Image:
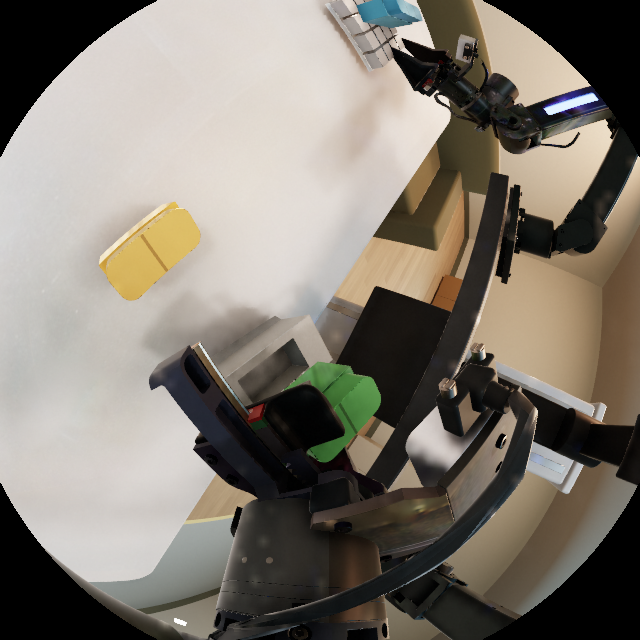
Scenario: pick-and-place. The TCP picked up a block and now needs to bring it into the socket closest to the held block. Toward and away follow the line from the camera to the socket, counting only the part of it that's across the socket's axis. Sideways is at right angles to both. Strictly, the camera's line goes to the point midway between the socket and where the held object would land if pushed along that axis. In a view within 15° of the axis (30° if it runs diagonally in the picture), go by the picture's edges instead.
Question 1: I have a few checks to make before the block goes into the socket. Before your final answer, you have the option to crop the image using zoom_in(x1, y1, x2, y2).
zoom_in(220, 280, 440, 500)
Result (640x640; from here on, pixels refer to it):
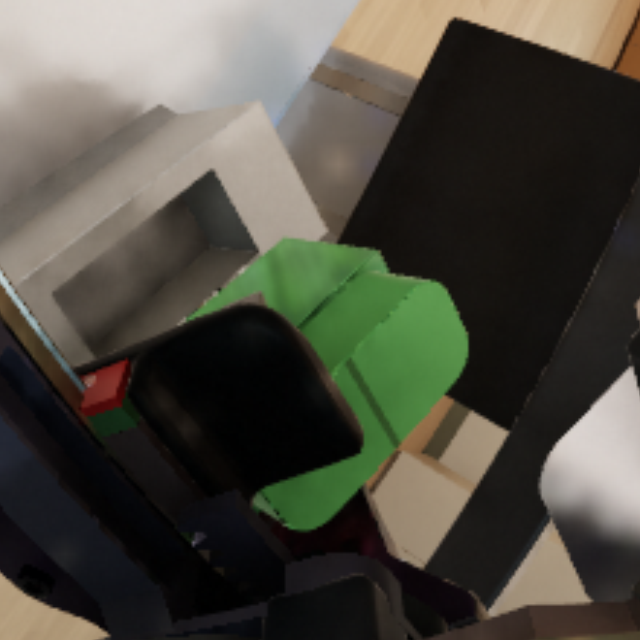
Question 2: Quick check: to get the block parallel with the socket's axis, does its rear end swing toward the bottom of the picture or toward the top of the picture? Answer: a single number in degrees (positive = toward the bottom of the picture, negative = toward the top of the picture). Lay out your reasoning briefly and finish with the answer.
Leading end at (231, 348)
50 mm back along its center line: (352, 397)
If it were straight, that would be at (363, 386)
The difference has a component of 13.0 px toward the bottom of the picture
At about 4.59 px/mm, that's 13.0 / 4.59 = 2.8 mm
Its rear end leans asin(2.8 / 50) = 3° that way, so its leading end points toward the top of the picture
Answer: -3
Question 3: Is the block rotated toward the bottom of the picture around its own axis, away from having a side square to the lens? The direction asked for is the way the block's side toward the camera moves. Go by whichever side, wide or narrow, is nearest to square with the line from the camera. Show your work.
Across its leading end, its midline runs from (144, 423) to (309, 278)
Square to the camera, that would run from (186, 452) to (275, 244)
So it's rolled about 29° toward the top of the picture
Answer: No
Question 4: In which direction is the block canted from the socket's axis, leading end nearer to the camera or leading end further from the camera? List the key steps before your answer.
If it were straight, the block would be seen about 36° from end-on
It's seen about 34° from end-on
Its rear end leans 36 - 34 = 2° nearer to the camera, so its leading end points further from the camera
Answer: Further
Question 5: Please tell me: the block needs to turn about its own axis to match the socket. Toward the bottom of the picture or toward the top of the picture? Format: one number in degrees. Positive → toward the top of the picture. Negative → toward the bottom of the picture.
0
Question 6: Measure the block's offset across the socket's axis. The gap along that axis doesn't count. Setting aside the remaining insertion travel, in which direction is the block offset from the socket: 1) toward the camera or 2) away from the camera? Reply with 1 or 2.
2
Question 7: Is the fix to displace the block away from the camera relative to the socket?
No
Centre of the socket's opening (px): (163, 272)
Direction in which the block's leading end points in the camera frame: [-0.58, 0.05, 0.81]
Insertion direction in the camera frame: [-0.63, 0.08, 0.77]
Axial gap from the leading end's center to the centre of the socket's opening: 25.9 mm
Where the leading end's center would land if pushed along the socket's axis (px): (181, 333)
